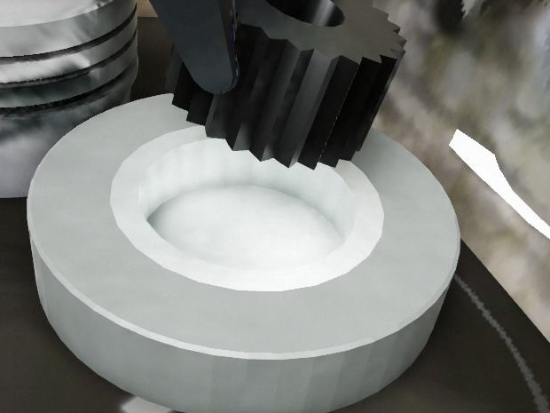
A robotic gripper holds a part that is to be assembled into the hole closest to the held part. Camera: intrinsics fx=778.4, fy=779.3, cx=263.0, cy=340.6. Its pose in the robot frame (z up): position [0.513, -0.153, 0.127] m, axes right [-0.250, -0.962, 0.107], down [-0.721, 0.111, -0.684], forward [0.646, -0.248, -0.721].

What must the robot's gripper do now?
Swing the part's top 12° to the left and 3° toward the viewer, pivoting on its bottom. Move the part 7.2 mm toward the viewer. Then guide it straight in.
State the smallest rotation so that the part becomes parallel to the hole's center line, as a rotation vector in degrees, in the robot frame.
[-12, 1, 0]
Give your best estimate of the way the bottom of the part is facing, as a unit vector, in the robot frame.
[0.02, 0.21, -0.98]
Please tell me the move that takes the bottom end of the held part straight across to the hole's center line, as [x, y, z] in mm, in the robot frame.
[-6.5, 3.3, 0.0]
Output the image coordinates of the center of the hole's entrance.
(249, 197)
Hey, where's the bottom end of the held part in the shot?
(265, 107)
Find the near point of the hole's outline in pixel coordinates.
(240, 269)
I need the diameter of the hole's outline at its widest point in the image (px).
219 px
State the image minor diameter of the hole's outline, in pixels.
132 px
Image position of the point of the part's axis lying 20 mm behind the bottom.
(301, 6)
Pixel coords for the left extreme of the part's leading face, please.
(164, 74)
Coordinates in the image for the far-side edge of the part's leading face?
(269, 63)
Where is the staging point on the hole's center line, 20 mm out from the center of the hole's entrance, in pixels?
(259, 106)
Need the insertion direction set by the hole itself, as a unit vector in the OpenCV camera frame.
[-0.11, 0.68, 0.72]
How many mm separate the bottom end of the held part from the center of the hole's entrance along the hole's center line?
15.9 mm
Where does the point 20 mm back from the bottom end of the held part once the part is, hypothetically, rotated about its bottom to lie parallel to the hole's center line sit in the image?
(278, 2)
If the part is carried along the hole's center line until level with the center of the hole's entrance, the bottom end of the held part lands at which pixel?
(257, 177)
